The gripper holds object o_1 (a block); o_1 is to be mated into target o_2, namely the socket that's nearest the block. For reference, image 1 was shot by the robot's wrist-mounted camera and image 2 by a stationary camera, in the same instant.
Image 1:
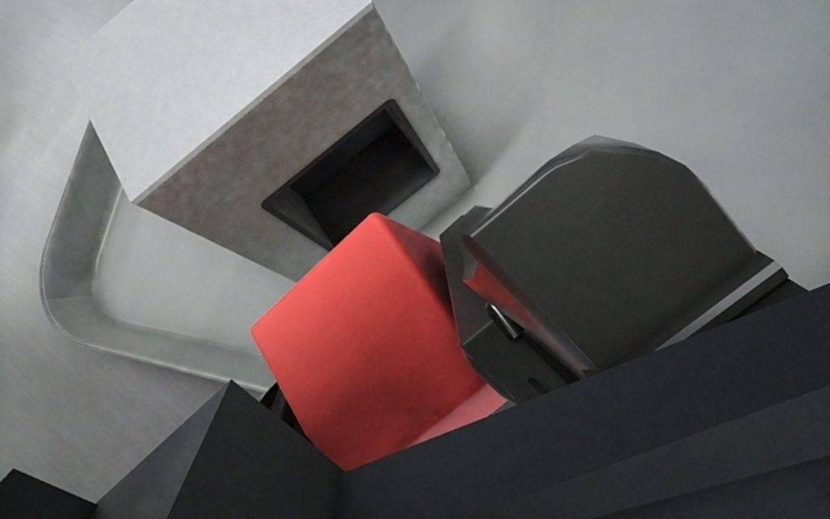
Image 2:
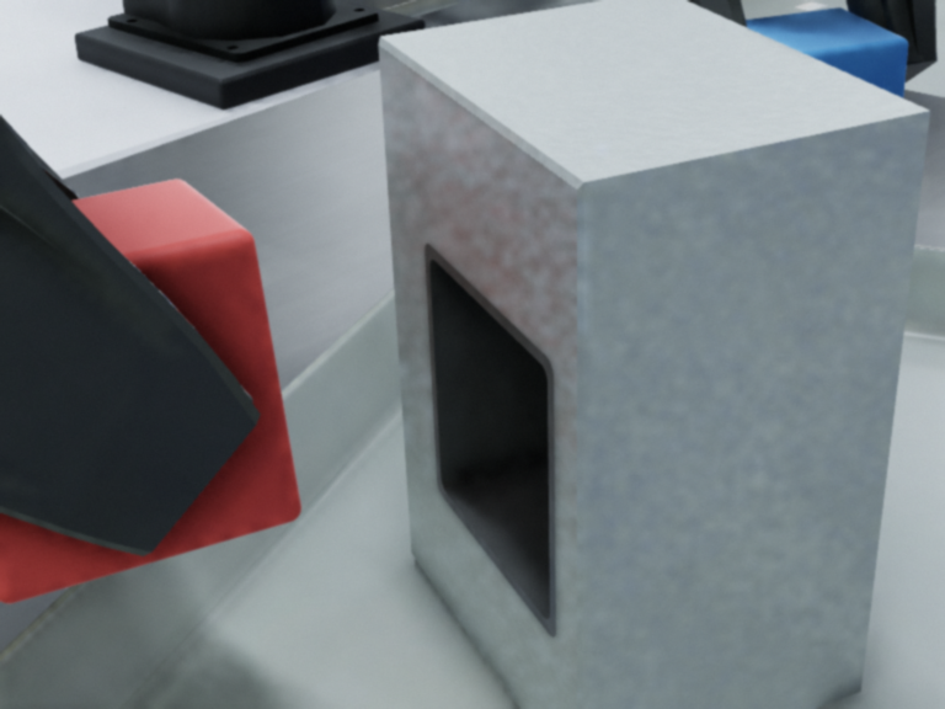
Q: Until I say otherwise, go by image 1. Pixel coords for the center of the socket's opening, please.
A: (360, 186)
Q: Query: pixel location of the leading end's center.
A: (356, 282)
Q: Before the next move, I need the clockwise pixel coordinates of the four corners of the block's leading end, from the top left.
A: (243, 328), (373, 206), (449, 244), (345, 336)
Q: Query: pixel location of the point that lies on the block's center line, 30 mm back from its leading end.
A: (433, 396)
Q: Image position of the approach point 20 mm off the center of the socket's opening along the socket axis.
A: (400, 242)
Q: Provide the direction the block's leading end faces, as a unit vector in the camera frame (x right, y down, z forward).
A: [-0.54, -0.74, 0.39]
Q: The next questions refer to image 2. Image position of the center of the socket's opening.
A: (488, 435)
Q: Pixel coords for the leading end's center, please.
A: (243, 340)
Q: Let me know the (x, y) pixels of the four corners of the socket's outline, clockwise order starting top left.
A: (429, 255), (547, 370), (550, 625), (441, 486)
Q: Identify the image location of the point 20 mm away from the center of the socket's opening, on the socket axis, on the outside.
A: (348, 472)
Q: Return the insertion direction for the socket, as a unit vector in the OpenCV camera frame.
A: [0.91, -0.22, 0.34]
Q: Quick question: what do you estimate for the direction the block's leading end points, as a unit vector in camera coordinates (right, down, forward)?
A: [0.91, -0.24, 0.33]
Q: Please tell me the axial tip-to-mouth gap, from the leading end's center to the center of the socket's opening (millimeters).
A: 29.2 mm
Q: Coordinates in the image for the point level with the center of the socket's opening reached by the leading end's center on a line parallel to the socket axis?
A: (449, 293)
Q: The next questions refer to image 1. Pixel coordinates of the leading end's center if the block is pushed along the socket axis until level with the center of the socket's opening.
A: (296, 189)
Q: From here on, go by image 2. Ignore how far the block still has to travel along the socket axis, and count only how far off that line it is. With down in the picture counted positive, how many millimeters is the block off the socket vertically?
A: -19.9 mm
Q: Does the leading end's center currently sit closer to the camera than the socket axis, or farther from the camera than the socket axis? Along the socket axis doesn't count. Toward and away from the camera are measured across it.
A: farther
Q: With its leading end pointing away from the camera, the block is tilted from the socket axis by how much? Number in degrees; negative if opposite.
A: 0
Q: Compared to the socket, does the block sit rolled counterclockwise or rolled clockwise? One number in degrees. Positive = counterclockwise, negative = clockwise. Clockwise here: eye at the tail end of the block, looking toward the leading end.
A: 9
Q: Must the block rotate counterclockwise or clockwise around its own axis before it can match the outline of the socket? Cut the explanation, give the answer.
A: clockwise
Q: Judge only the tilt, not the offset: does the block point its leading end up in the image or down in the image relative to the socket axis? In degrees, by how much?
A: up, 1°
